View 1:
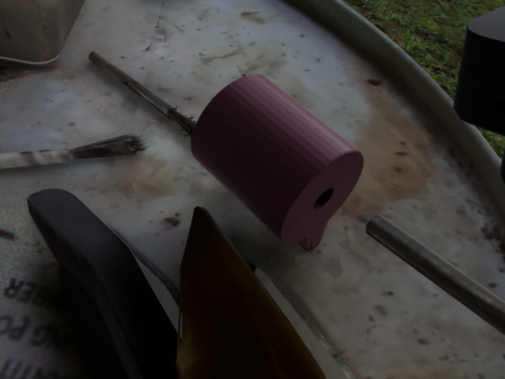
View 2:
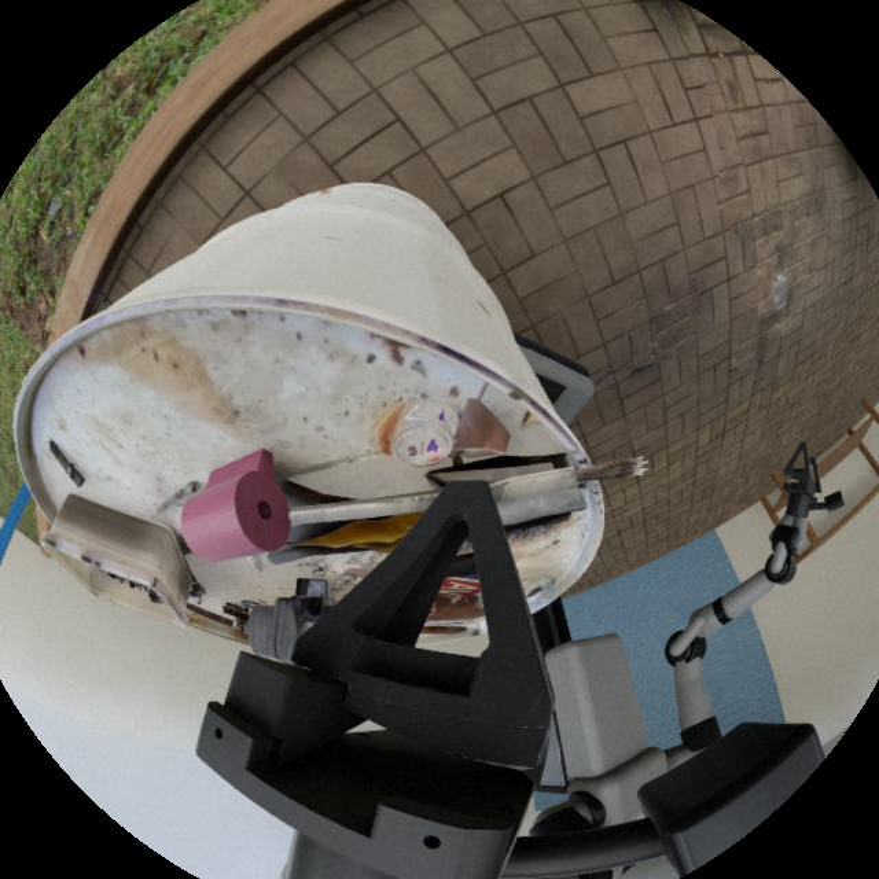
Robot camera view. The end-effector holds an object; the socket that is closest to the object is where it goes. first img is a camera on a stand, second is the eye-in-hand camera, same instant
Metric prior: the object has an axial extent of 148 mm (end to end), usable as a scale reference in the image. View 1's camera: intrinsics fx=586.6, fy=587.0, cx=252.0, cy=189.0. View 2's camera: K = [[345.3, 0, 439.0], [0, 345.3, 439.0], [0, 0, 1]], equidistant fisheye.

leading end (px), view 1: (370, 222)
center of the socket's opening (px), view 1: (323, 199)
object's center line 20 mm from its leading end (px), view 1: (420, 259)
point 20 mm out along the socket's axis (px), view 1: (366, 236)
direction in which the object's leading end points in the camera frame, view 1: [-0.63, -0.54, 0.56]
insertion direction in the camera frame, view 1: [-0.66, -0.61, 0.43]
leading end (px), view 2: (292, 515)
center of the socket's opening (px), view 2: (264, 510)
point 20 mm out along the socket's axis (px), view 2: (294, 500)
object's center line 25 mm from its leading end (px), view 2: (337, 512)
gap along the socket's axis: 19.5 mm
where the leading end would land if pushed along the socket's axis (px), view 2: (263, 524)
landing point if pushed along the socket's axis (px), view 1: (327, 185)
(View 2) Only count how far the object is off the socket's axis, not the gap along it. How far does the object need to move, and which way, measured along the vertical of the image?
6.3 mm toward the top
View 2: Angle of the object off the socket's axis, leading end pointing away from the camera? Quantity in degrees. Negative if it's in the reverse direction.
2.5
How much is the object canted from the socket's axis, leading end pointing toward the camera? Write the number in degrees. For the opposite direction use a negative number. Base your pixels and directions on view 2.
-2.5
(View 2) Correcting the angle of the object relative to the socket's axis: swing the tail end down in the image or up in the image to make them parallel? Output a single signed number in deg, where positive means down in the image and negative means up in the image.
-8.7
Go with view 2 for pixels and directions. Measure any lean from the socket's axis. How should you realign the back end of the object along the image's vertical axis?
Tilt it up
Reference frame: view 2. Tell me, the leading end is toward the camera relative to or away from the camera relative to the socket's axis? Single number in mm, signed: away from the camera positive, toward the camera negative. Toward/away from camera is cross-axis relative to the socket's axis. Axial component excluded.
-4.4
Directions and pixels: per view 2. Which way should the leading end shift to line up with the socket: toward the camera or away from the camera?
away
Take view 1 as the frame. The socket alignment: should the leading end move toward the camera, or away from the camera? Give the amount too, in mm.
6.3 mm away
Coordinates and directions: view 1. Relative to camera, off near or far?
Near
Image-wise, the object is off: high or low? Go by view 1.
High
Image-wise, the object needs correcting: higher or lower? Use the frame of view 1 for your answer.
Lower
